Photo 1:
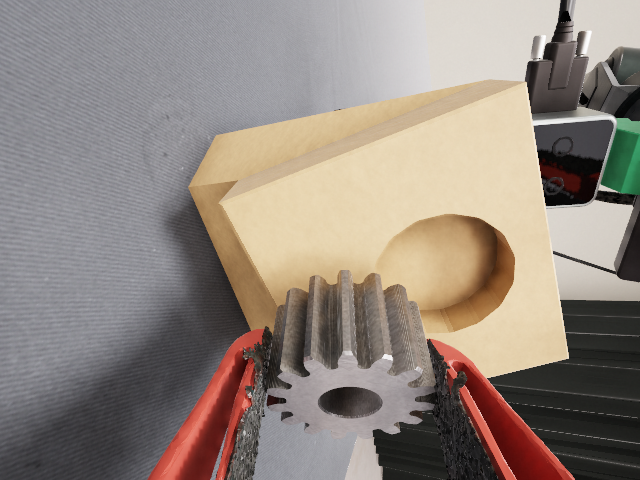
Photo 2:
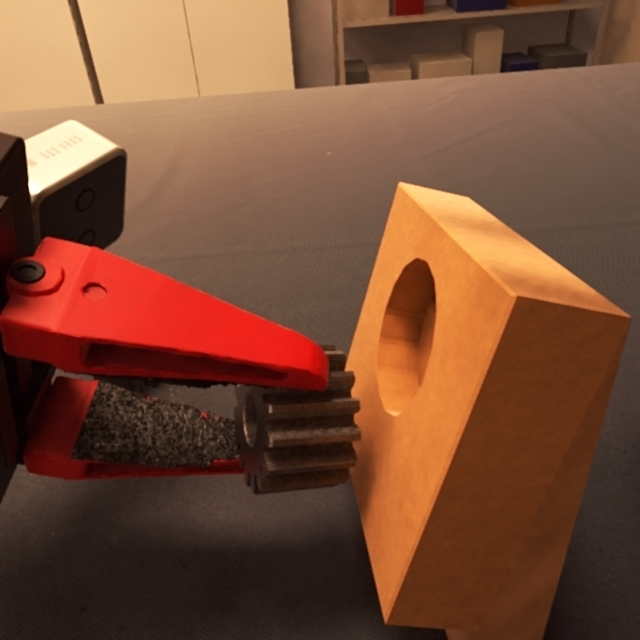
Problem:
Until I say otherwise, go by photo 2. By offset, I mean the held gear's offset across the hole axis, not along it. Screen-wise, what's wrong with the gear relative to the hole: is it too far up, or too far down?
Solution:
It's too far down on the screen.
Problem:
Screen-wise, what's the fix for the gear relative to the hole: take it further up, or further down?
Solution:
Take it further up on the screen.
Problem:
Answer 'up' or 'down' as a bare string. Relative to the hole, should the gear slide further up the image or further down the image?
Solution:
up
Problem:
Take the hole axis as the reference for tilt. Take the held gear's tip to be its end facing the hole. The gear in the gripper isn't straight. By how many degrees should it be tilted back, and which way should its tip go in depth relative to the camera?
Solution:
9.3°, tip toward the camera
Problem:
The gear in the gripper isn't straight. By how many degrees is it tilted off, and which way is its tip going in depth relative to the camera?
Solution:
9.3°, tip away from the camera
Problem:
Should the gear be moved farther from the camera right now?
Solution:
No
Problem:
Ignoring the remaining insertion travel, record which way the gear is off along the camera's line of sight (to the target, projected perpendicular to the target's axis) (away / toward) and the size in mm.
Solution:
Away, 18.4 mm
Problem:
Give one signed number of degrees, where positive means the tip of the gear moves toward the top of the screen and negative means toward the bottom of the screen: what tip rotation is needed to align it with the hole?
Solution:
-10.0
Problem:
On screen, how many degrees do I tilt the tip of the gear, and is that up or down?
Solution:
10.0°, down
